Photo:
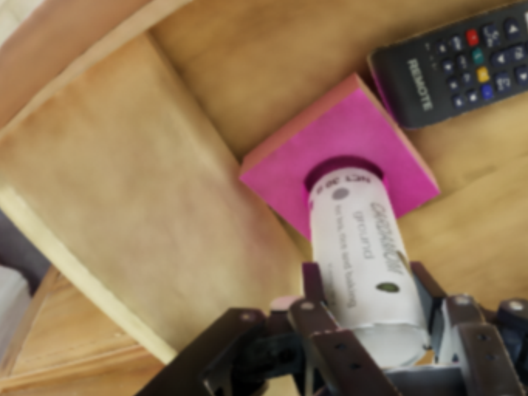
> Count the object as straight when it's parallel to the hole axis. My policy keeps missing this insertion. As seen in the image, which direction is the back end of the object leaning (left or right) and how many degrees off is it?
Right, 3 degrees

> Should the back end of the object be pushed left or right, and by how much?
Left, 3°

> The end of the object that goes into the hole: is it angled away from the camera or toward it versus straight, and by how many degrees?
Toward the camera, 2°

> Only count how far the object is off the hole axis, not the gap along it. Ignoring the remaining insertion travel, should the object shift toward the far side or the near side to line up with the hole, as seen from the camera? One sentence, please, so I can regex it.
It should shift toward the near side.

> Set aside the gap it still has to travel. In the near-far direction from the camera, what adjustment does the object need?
Move it nearer the camera.
